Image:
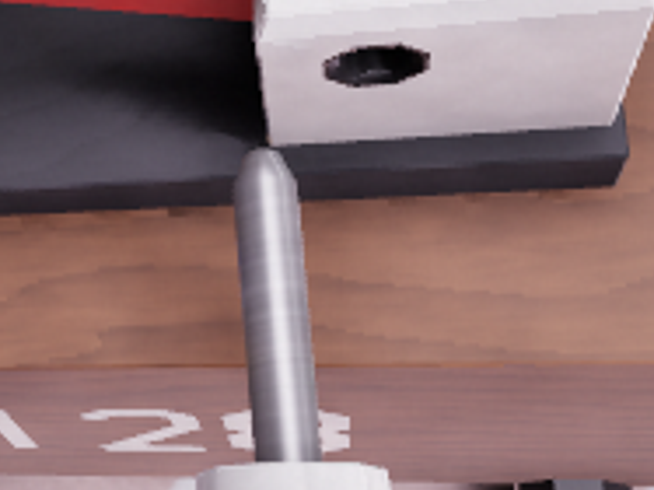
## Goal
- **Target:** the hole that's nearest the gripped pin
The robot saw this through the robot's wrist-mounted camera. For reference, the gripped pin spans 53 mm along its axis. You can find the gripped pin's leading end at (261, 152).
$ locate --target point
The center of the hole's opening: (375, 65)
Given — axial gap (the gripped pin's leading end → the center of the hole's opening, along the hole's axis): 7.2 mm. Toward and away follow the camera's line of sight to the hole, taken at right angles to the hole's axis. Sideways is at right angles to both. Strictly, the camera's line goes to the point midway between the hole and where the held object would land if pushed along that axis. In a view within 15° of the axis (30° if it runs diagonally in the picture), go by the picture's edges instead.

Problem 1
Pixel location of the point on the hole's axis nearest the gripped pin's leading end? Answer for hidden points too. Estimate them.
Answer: (380, 146)
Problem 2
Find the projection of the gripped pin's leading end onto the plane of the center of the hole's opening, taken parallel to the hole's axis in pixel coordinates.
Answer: (258, 73)
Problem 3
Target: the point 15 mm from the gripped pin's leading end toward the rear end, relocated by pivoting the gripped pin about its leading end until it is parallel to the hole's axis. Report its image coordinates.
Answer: (267, 327)
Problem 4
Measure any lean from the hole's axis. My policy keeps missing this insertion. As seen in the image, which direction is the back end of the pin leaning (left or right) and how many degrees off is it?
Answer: Right, 2 degrees
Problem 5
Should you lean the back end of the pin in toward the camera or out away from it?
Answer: toward
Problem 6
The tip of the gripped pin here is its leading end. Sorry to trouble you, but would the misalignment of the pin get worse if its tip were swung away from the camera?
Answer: No
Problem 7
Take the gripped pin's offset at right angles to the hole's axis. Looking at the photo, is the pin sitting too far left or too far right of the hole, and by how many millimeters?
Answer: Too far left, 9.0 mm
